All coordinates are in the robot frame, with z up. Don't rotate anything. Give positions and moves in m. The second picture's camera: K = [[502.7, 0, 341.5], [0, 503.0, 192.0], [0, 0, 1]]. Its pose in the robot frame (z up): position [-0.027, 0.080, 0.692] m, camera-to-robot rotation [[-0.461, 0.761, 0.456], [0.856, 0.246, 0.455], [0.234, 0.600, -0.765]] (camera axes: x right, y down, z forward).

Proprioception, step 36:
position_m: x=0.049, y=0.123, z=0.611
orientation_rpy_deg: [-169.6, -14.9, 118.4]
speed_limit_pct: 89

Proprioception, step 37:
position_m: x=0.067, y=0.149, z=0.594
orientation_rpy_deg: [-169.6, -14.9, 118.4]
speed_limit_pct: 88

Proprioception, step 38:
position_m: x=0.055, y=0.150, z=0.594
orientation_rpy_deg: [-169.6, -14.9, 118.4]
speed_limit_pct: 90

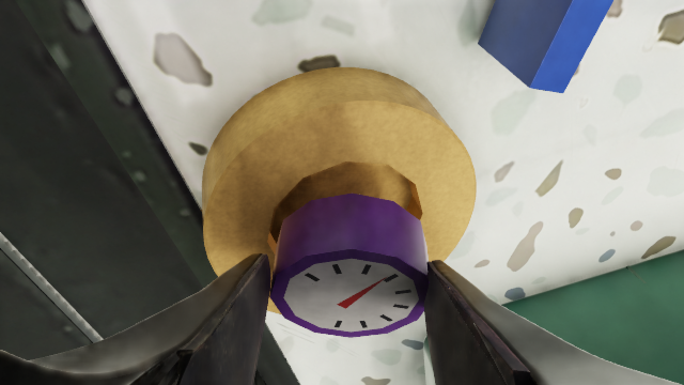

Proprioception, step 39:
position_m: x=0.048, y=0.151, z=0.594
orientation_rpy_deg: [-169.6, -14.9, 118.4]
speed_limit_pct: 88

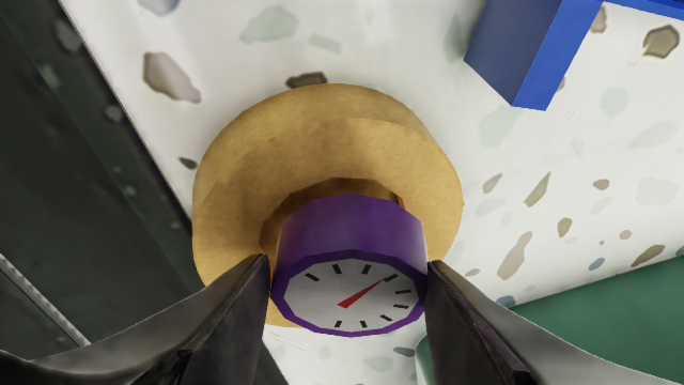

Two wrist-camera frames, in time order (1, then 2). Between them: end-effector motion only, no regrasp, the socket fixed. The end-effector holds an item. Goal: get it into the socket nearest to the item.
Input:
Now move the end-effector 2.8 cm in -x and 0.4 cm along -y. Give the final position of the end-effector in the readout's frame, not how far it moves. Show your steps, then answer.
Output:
Now at x=0.048, y=0.151, z=0.594
Move by x=-0.028, y=-0.004, z=0.000
x: 0.048 - 0.028 = 0.020
y: 0.151 - 0.004 = 0.147
z: 0.594 + 0.000 = 0.594
So: x=0.020, y=0.147, z=0.594
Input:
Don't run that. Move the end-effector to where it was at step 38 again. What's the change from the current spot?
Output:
x=0.007, y=-0.001, z=0.000
